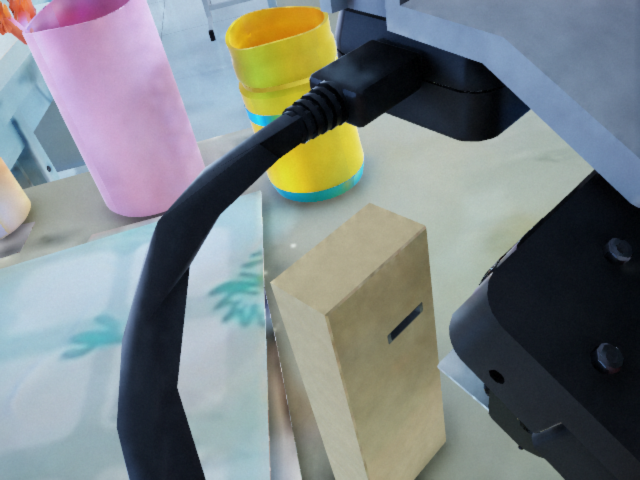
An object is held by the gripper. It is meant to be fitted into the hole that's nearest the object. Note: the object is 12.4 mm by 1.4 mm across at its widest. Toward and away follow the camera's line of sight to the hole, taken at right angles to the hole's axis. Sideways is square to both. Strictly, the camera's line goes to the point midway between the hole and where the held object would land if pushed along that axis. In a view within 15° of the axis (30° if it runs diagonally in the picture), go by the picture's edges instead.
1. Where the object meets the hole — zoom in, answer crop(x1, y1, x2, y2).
crop(370, 250, 520, 400)
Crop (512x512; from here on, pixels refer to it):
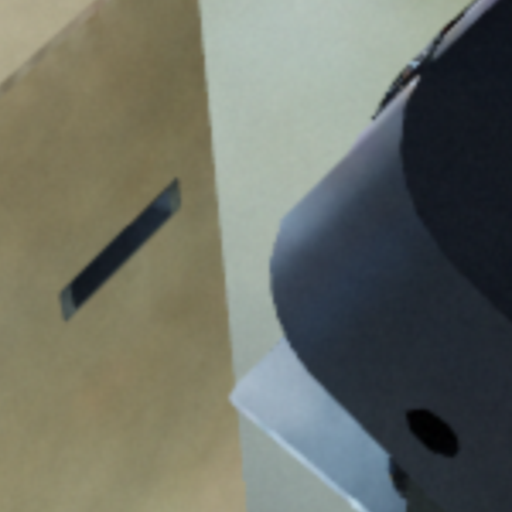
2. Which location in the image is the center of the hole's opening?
(121, 249)
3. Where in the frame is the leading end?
(271, 350)
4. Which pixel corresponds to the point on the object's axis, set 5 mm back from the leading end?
(314, 387)
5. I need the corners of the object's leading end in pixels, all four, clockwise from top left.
(315, 302), (312, 308), (225, 399), (228, 393)
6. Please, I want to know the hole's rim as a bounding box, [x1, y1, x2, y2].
[70, 188, 171, 310]
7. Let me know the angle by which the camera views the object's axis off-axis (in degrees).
83
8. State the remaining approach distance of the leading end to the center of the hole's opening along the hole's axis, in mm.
15.0 mm
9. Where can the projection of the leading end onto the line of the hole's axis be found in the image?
(256, 322)
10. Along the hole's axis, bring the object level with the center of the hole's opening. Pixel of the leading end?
(139, 276)
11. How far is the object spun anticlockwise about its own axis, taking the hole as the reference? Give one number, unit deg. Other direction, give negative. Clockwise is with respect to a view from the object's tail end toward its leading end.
+5
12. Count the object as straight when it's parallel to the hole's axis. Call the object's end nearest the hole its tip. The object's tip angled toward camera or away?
toward
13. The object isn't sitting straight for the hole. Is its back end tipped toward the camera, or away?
Away
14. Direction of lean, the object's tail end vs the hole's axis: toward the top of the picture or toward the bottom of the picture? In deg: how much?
12° down
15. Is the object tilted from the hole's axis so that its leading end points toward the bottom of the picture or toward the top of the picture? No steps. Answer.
Up
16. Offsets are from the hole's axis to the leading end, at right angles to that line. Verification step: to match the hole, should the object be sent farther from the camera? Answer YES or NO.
NO
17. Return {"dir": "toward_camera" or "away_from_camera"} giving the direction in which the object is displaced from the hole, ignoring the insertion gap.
{"dir": "away_from_camera"}
